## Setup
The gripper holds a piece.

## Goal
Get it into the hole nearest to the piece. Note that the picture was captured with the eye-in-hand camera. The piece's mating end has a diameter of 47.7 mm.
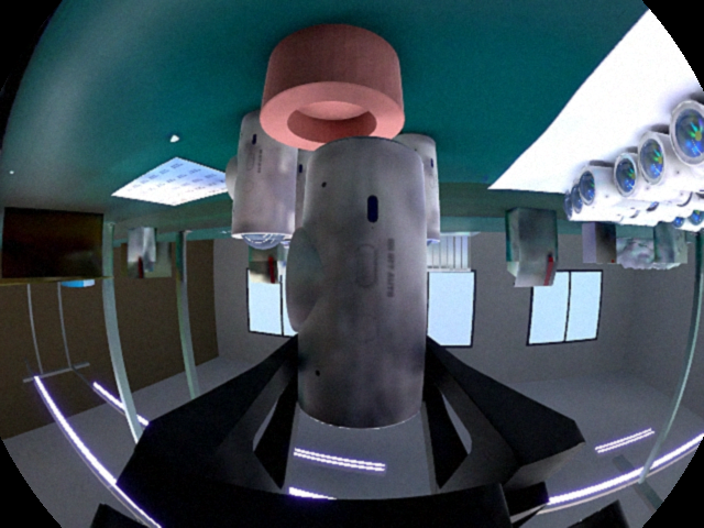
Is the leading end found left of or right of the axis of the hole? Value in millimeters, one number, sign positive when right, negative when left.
15.9

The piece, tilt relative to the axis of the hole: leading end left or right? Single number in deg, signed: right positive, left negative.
1

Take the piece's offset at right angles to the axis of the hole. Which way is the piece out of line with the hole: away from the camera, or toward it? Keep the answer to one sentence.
It is out of line toward the camera.

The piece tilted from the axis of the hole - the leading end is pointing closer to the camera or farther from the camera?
farther

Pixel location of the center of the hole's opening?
[331, 125]

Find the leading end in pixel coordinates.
[365, 165]

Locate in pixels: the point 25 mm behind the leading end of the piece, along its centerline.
[364, 222]

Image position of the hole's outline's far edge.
[333, 143]

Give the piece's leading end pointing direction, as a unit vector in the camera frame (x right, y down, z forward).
[0.03, -0.99, 0.11]

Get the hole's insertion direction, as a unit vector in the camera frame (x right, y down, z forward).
[0.00, -1.00, -0.01]

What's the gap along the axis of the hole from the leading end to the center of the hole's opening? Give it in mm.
33.8 mm

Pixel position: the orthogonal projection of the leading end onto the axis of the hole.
[330, 182]

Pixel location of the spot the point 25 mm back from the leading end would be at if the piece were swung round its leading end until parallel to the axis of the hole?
[365, 223]
